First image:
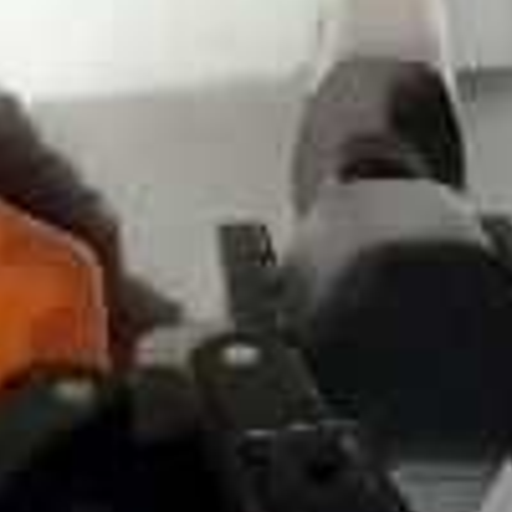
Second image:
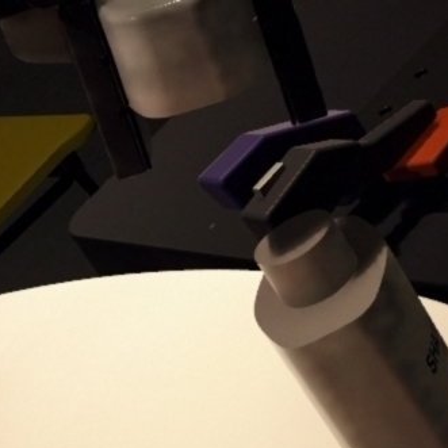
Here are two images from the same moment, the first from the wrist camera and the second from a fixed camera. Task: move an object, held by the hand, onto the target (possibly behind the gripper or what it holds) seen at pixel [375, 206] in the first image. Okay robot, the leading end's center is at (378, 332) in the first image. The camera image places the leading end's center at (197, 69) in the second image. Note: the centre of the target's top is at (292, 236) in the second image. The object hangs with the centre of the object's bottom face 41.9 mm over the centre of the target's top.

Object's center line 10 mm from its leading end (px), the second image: (182, 22)
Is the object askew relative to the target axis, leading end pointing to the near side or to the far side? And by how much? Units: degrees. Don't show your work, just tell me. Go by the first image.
Far side, 4 deg
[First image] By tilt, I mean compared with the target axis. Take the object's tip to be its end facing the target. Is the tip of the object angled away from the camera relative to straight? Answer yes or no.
yes
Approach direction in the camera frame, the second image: [0.52, 0.75, 0.41]
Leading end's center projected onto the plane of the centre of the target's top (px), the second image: (301, 230)
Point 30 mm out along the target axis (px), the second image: (218, 122)
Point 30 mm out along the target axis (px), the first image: (366, 292)
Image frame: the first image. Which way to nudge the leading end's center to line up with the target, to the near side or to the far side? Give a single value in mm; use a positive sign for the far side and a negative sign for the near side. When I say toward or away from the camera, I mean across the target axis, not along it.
1
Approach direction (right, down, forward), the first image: [0.21, -0.34, 0.91]
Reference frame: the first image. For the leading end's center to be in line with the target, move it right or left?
Left
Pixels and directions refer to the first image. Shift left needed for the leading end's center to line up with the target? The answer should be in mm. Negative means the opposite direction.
2
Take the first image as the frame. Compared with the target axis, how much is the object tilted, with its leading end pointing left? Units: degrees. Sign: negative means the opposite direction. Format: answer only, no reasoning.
13
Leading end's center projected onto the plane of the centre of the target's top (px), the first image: (388, 204)
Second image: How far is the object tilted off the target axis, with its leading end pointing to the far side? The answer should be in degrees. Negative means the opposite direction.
-1
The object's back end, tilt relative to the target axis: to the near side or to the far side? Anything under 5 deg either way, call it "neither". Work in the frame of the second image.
neither
